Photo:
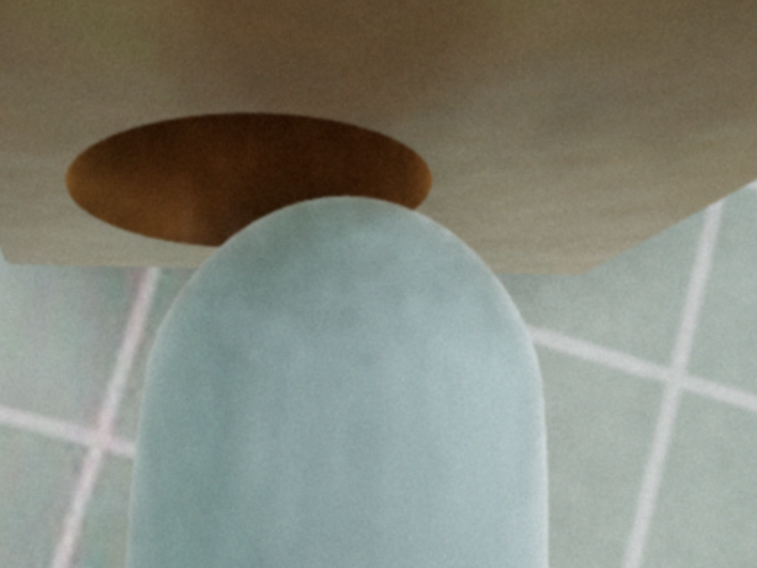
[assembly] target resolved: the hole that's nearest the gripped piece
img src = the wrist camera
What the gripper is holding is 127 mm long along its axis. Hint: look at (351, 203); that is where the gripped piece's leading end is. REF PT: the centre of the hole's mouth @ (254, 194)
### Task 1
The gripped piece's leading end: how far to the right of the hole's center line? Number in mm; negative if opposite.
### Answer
8.2
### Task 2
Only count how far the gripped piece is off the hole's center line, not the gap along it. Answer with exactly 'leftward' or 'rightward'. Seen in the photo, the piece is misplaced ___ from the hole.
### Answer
rightward
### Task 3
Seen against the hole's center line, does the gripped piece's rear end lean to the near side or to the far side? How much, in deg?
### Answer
far side, 4 deg
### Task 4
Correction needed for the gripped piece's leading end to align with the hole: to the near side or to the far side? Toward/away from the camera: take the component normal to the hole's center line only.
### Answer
far side
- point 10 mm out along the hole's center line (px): (254, 306)
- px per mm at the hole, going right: 11.4
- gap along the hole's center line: 2.5 mm
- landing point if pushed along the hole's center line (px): (350, 174)
